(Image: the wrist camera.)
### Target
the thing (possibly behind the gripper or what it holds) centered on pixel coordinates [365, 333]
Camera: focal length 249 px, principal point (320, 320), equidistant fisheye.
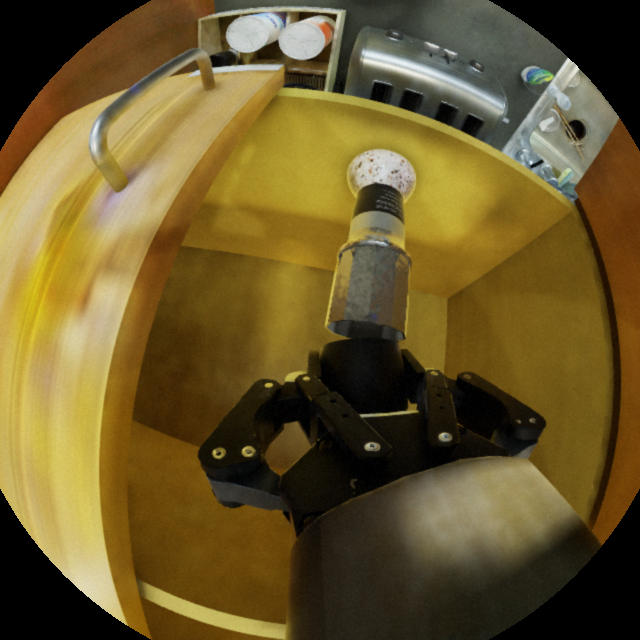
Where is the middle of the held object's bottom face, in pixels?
(360, 346)
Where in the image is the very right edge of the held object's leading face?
(398, 344)
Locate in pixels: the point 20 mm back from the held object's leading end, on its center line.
(361, 376)
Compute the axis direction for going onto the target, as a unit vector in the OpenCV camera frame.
[0.18, -0.95, 0.27]
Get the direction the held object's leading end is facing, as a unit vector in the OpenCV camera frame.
[-0.01, -0.95, 0.30]
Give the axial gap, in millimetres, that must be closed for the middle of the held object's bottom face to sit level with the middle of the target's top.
6 mm
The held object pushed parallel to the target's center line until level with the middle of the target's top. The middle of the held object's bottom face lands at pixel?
(361, 337)
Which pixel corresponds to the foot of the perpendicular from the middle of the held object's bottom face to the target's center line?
(363, 342)
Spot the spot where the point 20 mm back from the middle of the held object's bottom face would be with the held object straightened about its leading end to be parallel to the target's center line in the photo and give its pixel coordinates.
(355, 376)
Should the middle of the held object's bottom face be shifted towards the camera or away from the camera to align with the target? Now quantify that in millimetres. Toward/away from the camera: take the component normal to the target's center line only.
Can't tell exactly from this view: somewhere between 15 mm towards and 4 mm towards. I'd look again from closer, or from another side.
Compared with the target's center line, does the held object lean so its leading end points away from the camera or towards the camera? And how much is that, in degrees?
0°
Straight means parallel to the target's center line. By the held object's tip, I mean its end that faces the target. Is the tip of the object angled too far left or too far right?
Too far left
